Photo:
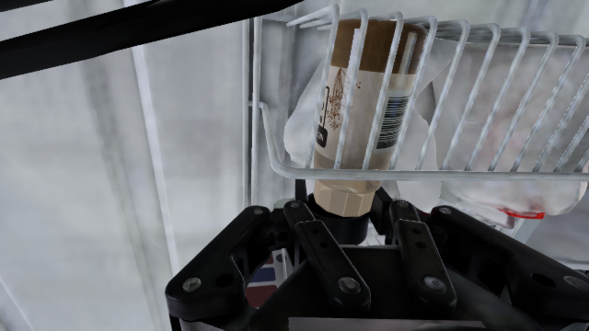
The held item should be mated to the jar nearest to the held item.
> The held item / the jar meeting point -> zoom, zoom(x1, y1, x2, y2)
zoom(260, 150, 380, 270)
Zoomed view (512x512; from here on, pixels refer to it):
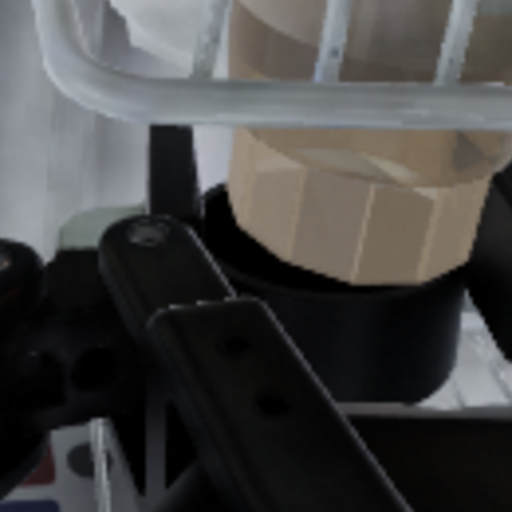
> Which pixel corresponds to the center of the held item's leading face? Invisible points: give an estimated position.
(323, 226)
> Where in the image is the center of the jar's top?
(349, 208)
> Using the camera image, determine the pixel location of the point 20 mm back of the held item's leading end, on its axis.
(316, 335)
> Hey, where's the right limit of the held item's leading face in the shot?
(469, 243)
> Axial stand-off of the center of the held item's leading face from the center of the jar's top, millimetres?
4.1 mm
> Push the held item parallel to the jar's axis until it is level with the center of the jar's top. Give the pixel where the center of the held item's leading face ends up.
(327, 204)
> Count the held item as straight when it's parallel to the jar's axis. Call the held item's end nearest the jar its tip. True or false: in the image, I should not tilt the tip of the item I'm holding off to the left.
True
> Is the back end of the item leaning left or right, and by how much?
Right, 8°
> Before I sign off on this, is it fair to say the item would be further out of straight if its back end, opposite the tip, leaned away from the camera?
No
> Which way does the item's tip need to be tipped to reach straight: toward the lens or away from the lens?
Toward the lens, by 6°.
